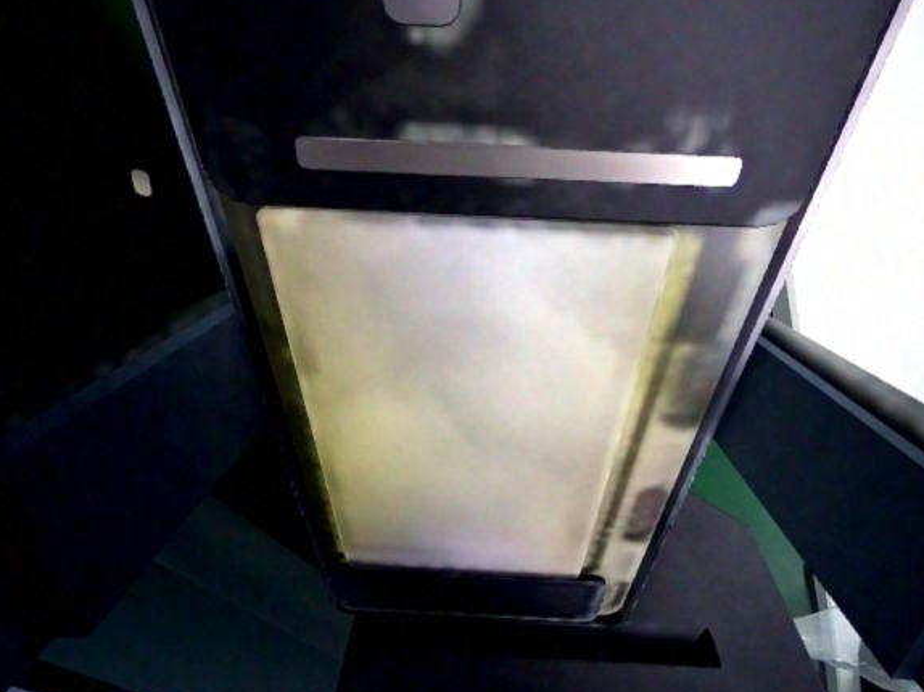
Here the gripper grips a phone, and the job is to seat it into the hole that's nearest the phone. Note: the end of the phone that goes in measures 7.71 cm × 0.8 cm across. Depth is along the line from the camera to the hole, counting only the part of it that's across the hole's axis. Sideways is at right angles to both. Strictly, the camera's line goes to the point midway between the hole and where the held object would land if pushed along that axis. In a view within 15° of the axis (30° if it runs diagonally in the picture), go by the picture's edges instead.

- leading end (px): [479, 605]
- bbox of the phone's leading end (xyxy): [343, 584, 618, 628]
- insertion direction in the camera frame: [-0.04, 0.80, 0.60]
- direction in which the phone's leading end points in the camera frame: [-0.04, 0.83, 0.55]
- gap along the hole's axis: 17.3 mm
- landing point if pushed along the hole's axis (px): [477, 630]
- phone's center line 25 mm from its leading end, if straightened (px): [483, 561]
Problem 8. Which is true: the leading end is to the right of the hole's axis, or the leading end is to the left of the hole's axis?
left
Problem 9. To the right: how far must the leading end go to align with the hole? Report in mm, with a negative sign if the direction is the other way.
+28.6
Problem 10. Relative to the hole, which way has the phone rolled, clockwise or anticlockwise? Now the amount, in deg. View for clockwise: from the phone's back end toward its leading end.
0 degrees
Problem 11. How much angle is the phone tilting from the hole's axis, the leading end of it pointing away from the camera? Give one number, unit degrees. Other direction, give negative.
-3
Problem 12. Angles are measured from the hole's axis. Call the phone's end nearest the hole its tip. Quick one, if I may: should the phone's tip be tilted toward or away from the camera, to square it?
Away
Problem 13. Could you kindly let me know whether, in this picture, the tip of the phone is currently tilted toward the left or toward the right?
The tip is tilted toward the right.
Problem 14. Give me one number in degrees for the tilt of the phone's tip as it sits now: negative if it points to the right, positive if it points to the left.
-2°
